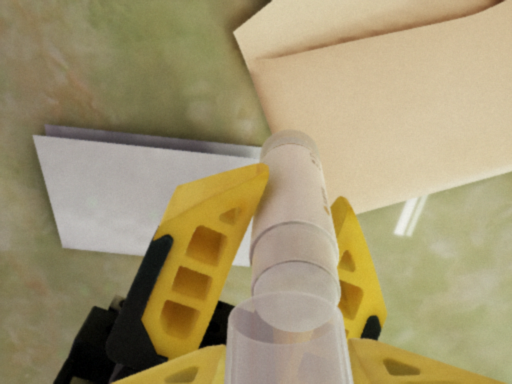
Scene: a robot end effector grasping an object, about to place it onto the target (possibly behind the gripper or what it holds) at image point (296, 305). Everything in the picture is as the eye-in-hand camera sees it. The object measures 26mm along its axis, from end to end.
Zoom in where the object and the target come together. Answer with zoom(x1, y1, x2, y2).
zoom(170, 184, 370, 384)
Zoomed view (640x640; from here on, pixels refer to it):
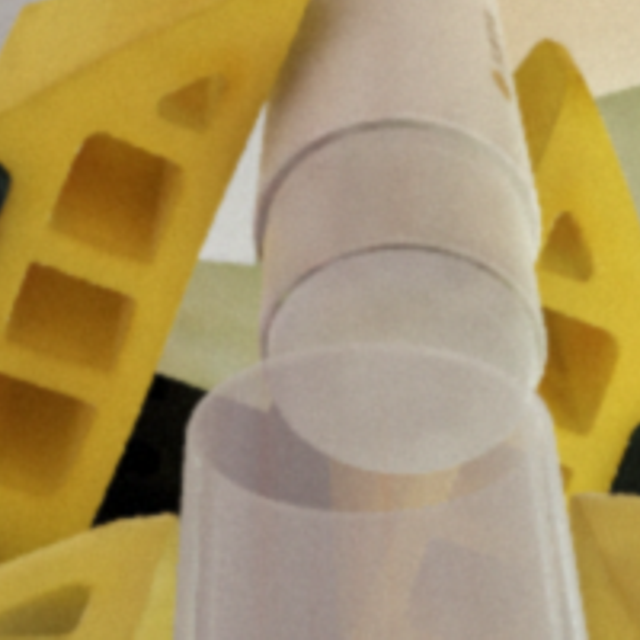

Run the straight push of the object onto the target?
No. Tilt the object's rear end 17° closer to the camera, pivoting on its leading end. Move the object 2.9 mm right and 2.6 mm farther from the camera. Then push it straight on.
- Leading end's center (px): (368, 436)
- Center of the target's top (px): (405, 388)
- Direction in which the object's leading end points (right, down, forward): [0.00, -0.71, 0.70]
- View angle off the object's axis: 62°
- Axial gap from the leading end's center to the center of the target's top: 7.2 mm
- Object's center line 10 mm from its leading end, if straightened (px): (372, 553)
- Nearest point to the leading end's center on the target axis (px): (410, 461)
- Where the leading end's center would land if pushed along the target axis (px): (365, 363)
